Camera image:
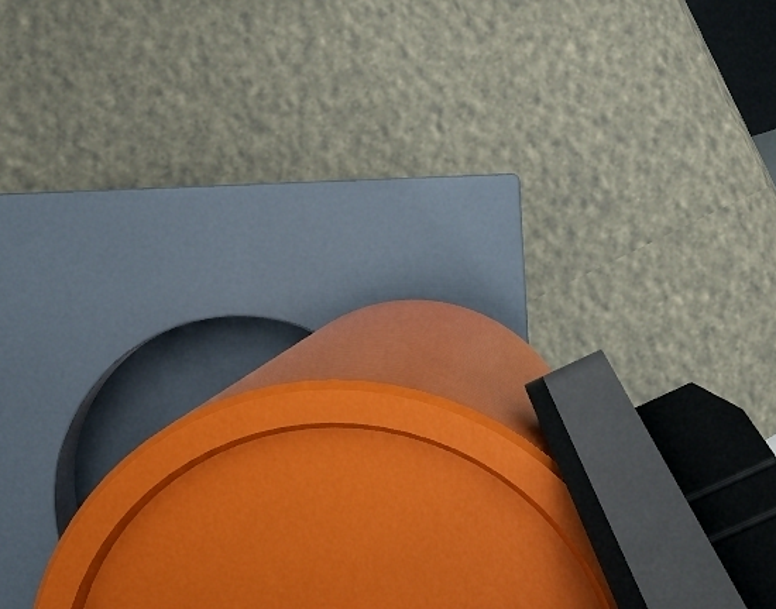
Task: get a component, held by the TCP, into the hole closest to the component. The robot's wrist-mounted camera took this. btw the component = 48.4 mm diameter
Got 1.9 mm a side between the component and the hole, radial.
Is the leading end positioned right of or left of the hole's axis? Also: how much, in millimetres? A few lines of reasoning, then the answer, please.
Leading end at (415, 463), hole at (238, 492)
Gap along the axis ≈ 6.1 mm
Pushed straight in, it lands at (408, 457)
Its miss has a component of 170.4 px right
Scale that way ≈ 6.65 px/mm
Offset = 170.4 / 6.65 = 25.6 mm
So: 25.6 mm right
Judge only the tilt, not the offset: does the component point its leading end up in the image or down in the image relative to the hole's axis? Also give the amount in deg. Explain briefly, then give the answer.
Leading end at (415, 463)
50 mm back along its center line: (380, 573)
If it were straight, that would be at (497, 535)
The difference has a component of 36.4 px down in the image
At about 9.83 px/mm, that's 36.4 / 9.83 = 3.7 mm
Its rear end leans asin(3.7 / 50) = 4° that way, so its leading end points up in the image
So: 4° up
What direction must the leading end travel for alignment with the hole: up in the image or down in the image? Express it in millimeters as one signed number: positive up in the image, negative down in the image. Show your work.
Leading end at (415, 463), hole at (238, 492)
Gap along the axis ≈ 6.1 mm
Pushed straight in, it lands at (408, 457)
Its miss has a component of 30.3 px up in the image
Scale that way ≈ 6.65 px/mm
Offset = 30.3 / 6.65 = 4.6 mm
So: -4.6
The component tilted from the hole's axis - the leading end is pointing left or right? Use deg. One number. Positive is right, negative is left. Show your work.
Leading end at (415, 463)
50 mm back along its center line: (380, 573)
If it were straight, that would be at (497, 535)
The difference has a component of 113.6 px left
At about 9.68 px/mm, that's 113.6 / 9.68 = 11.7 mm
Its rear end leans asin(11.7 / 50) = 14° that way, so its leading end points right
So: +14
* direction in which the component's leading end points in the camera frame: [0.08, -0.08, 0.99]
